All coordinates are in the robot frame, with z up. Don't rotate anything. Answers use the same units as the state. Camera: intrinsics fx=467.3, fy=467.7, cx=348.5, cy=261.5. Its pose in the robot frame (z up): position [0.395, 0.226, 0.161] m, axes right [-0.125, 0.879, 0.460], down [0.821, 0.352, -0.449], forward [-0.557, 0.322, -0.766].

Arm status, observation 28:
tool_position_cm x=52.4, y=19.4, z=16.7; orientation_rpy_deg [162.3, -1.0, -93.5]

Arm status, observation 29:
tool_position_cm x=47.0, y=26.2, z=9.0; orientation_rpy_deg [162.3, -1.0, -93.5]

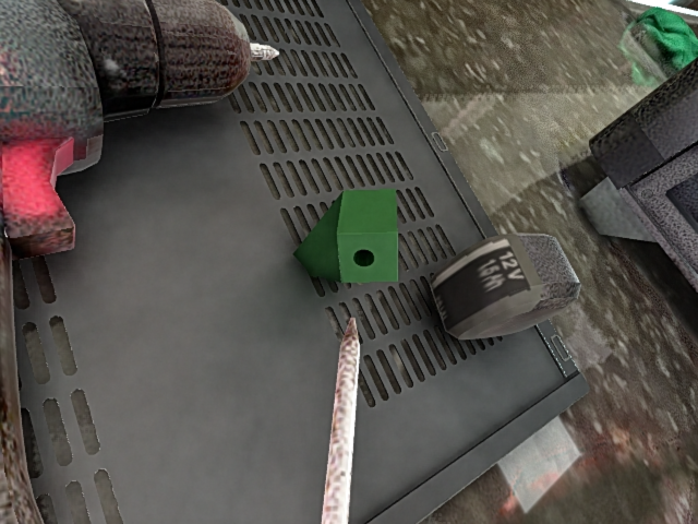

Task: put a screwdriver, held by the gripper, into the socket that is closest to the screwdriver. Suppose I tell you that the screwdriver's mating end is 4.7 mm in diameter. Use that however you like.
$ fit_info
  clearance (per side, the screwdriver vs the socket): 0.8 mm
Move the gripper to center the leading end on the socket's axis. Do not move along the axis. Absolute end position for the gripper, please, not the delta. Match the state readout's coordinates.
x=47.0, y=26.4, z=9.1
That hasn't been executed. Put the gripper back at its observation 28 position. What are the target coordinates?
x=52.4, y=19.4, z=16.7
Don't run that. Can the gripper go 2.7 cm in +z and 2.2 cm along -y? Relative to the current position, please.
x=0.0, y=-2.2, z=2.7
